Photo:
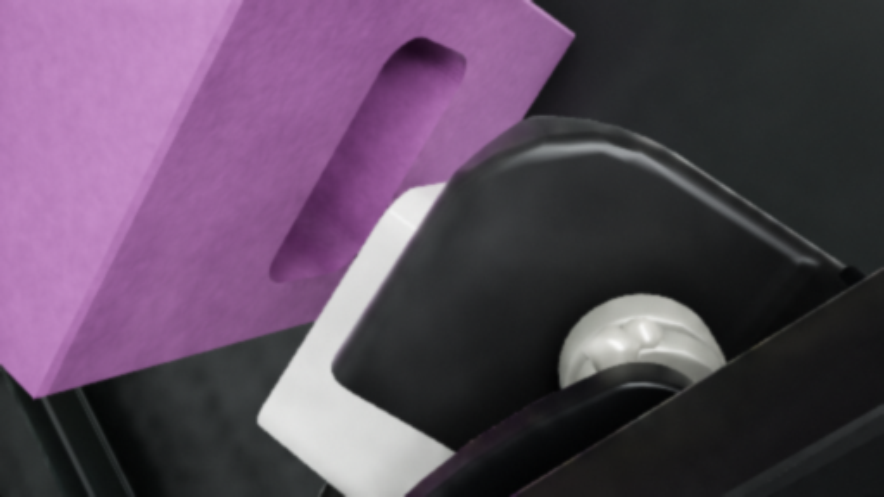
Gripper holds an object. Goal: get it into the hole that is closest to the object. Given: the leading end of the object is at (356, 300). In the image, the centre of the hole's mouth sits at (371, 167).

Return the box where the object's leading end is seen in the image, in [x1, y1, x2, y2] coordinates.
[243, 179, 458, 434]
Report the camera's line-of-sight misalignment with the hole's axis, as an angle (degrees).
66°
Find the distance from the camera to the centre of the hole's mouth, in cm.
13.7 cm
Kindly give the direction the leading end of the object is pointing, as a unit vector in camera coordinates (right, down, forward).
[-0.79, -0.59, 0.19]
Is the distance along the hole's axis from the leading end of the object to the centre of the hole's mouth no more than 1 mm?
no
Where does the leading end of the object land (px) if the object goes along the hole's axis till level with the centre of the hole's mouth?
(293, 248)
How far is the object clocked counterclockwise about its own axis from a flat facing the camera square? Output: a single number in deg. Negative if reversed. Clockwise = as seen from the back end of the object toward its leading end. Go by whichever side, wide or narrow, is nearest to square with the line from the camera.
24
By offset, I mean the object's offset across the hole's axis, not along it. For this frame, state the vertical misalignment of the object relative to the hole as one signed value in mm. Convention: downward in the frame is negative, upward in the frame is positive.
-19 mm
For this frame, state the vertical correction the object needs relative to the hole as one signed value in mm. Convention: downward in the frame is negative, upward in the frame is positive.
+19 mm
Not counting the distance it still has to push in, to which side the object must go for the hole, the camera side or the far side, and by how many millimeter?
To the far side, 4 mm.
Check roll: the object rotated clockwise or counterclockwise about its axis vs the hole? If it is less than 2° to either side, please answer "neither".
neither
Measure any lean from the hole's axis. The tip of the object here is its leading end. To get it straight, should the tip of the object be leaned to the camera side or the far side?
Lean it 6° to the far side.
